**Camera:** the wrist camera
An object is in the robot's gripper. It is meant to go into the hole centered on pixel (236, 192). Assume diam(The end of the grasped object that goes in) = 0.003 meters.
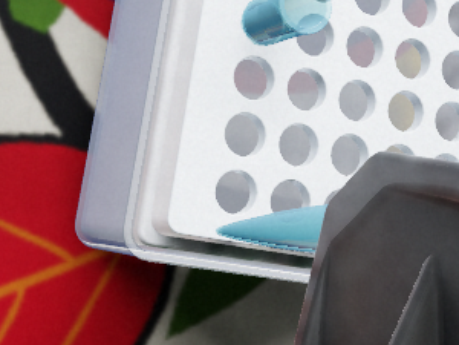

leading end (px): [219, 231]
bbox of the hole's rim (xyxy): [215, 170, 257, 214]
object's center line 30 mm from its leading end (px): [288, 229]
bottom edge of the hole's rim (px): [236, 214]
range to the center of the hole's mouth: 20.6 cm
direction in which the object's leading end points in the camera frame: [-0.47, 0.11, 0.88]
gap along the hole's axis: 3.4 mm
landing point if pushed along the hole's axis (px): [213, 230]

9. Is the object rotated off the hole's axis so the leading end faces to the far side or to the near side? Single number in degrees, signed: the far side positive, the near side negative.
-1

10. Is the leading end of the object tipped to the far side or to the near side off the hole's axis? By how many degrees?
near side, 1 deg

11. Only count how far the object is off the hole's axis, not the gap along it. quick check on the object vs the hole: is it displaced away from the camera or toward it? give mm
toward the camera, 4.3 mm

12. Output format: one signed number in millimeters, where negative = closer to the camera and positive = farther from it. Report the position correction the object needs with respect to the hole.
4.3
